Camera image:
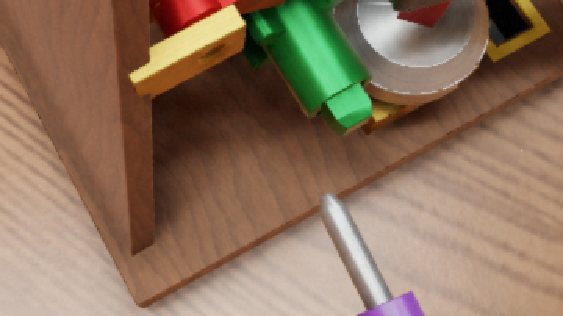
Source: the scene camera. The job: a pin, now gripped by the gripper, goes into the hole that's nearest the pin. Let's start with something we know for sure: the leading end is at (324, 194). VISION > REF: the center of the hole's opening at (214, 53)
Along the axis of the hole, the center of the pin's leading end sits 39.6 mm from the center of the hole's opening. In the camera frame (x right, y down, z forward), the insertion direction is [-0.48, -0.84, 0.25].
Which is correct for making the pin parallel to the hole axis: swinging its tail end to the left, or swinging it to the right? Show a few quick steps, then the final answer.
Leading end at (324, 194)
20 mm back along its center line: (368, 281)
If it were straight, that would be at (376, 278)
The difference has a component of 8.1 px to the left
At about 4.87 px/mm, that's 8.1 / 4.87 = 1.7 mm
Its tail end leans asin(1.7 / 20) = 5° that way, so its leading end points to the right
=> right
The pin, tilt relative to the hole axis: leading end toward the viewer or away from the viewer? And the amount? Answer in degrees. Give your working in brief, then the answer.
If it were straight, the pin would be seen about 85° from end-on
It's seen about 82° from end-on
Its tail end leans 85 - 82 = 3° toward the viewer, so its leading end points away from the viewer
=> 3° away
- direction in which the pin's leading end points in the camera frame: [-0.39, -0.87, 0.30]
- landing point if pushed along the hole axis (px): (231, 43)
